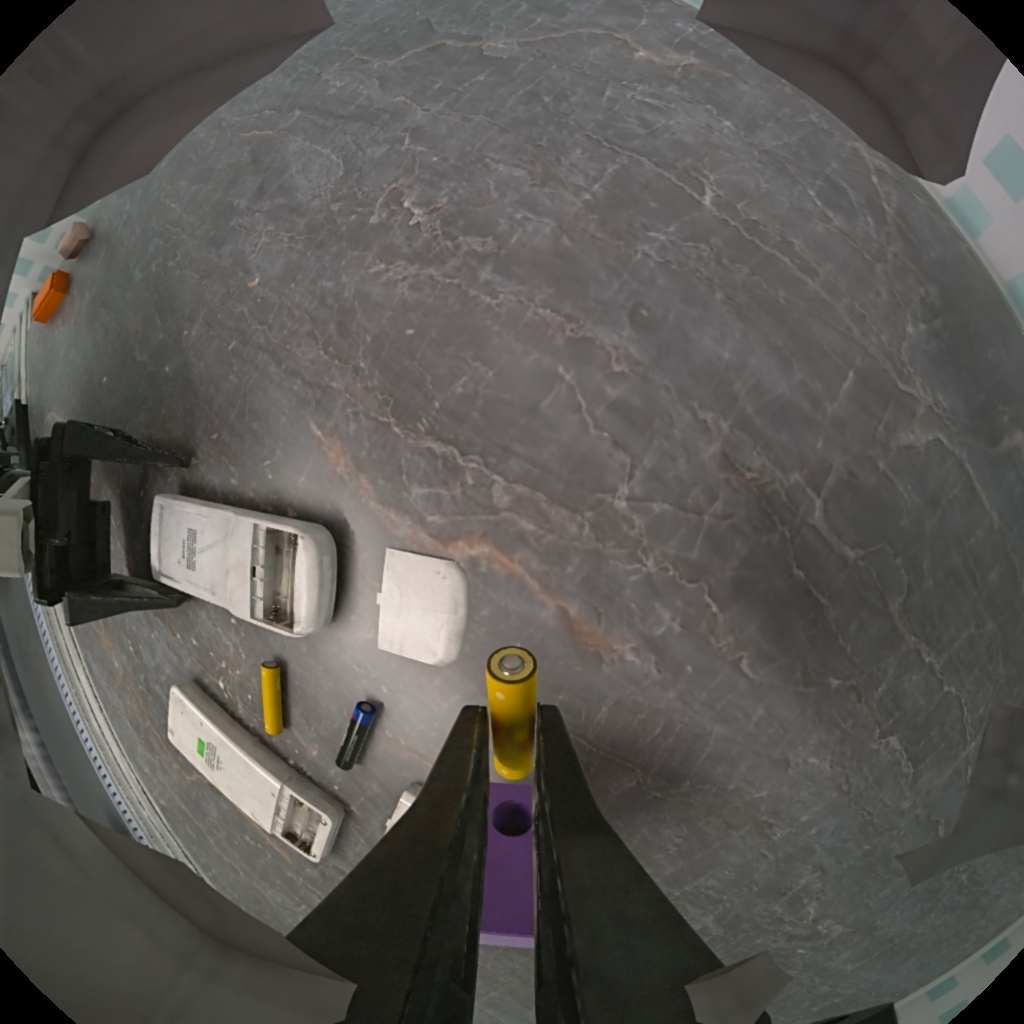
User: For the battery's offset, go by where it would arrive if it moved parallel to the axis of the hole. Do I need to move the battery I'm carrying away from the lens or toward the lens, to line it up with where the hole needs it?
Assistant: I need to move it away from the lens.
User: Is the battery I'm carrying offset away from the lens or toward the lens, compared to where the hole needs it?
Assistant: It's offset toward the lens.
